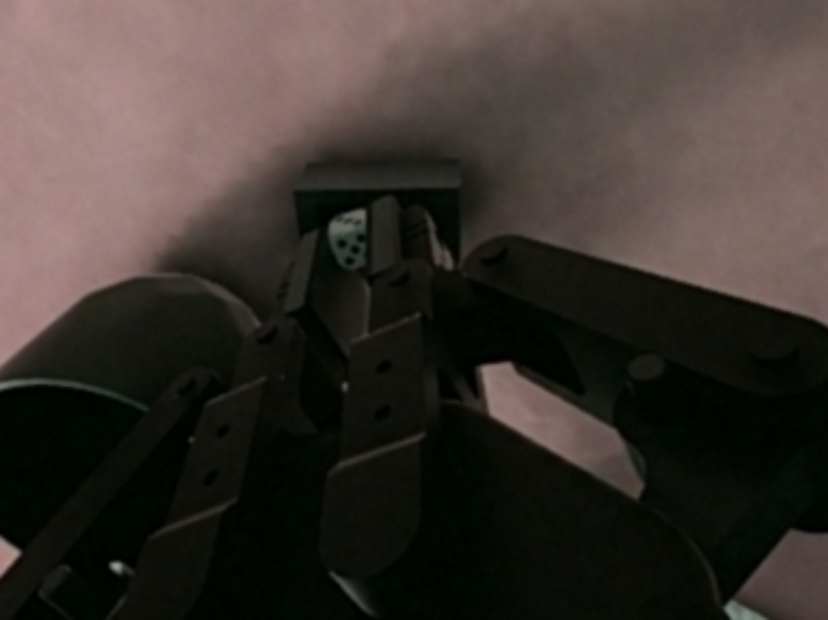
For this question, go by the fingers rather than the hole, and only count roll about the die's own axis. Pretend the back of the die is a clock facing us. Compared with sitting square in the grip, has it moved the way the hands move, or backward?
It has moved the way the hands move, 8°.
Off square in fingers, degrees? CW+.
+8°
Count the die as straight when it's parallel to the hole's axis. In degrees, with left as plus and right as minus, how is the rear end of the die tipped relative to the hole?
-6°
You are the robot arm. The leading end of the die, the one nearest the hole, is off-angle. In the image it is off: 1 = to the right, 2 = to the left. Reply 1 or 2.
2
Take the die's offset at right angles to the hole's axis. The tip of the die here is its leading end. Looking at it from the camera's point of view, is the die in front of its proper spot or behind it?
front
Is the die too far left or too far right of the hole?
right
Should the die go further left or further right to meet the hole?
left
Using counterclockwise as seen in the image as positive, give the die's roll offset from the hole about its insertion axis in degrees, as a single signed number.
15
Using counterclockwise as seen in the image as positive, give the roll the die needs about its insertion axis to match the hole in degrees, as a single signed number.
-15
